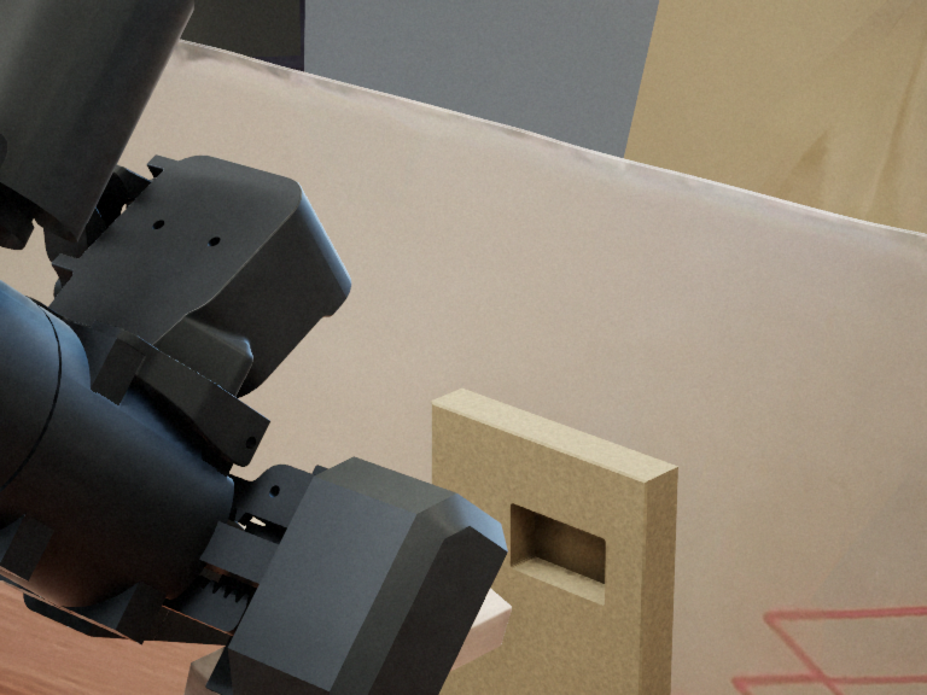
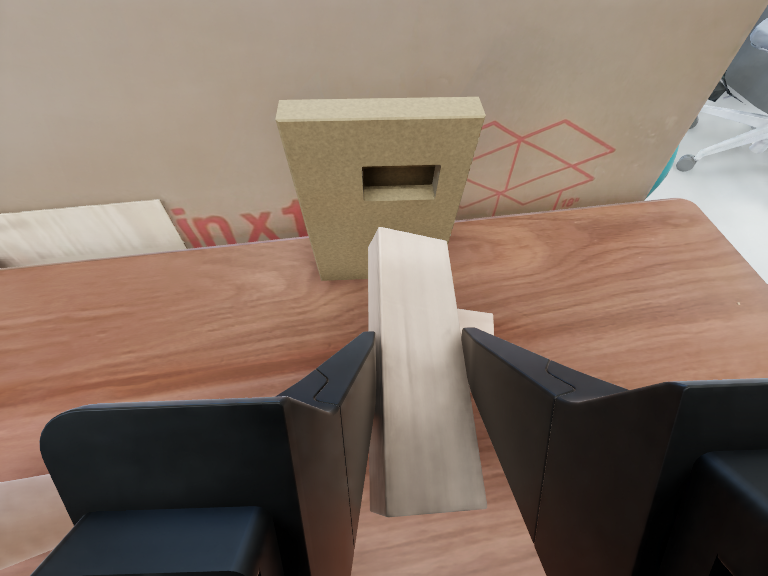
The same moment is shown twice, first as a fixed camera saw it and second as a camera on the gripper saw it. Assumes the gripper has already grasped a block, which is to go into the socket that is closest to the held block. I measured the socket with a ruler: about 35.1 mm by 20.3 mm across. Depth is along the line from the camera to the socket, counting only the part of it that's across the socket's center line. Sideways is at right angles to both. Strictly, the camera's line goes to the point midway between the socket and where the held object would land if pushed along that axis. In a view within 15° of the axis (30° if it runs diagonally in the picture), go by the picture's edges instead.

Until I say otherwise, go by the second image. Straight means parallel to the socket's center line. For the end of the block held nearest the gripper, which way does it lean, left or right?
left
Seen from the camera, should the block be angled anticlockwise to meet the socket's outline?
Yes
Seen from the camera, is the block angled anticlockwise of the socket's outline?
No
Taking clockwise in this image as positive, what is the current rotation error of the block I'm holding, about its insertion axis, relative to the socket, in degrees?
+19°
